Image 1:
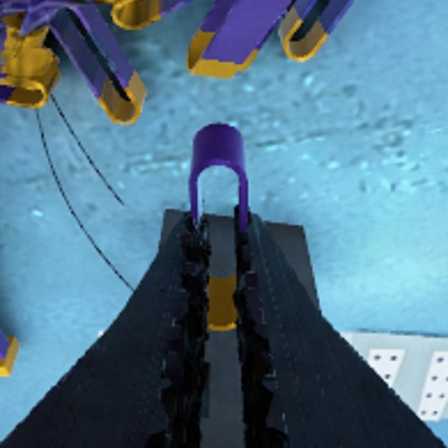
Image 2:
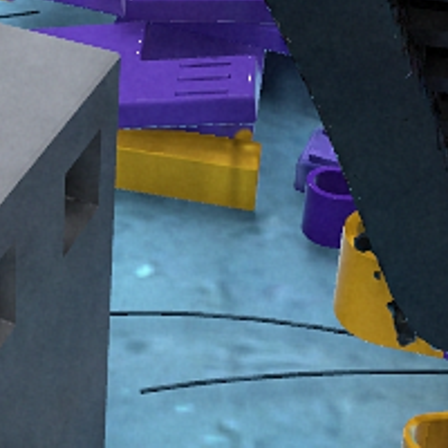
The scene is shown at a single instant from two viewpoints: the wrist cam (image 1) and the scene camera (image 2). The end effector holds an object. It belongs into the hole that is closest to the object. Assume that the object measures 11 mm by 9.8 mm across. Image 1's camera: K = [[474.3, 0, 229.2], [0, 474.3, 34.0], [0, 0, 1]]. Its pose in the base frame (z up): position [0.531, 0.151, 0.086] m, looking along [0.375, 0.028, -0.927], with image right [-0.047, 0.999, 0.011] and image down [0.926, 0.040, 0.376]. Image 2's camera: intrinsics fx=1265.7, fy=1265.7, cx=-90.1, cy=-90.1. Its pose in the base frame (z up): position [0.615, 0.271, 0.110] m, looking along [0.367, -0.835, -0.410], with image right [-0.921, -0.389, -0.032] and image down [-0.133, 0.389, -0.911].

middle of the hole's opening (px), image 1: (186, 386)
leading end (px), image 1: (221, 306)
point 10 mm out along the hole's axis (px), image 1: (192, 358)
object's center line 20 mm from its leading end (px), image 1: (220, 230)
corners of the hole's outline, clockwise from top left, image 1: (165, 357), (210, 362), (209, 418), (159, 413)
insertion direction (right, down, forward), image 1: [-0.18, 0.91, 0.37]
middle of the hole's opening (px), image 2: (82, 191)
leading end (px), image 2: (337, 266)
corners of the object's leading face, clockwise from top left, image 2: (344, 206), (341, 245), (330, 327), (334, 285)
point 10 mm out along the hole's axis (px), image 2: (160, 215)
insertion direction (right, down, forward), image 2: [-0.86, -0.18, 0.47]
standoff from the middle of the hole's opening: 31 mm
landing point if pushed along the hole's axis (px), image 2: (73, 184)
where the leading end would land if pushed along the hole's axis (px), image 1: (198, 401)
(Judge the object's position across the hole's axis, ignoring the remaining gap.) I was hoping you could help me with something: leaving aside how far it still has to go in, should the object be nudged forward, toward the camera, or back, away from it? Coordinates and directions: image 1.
back
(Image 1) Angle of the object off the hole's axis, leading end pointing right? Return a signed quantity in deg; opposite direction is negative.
10
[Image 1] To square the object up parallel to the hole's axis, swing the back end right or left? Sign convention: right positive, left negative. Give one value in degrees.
10
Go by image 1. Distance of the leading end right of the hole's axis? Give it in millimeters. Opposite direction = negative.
3
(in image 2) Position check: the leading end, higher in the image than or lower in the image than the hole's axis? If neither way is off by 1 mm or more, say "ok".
ok
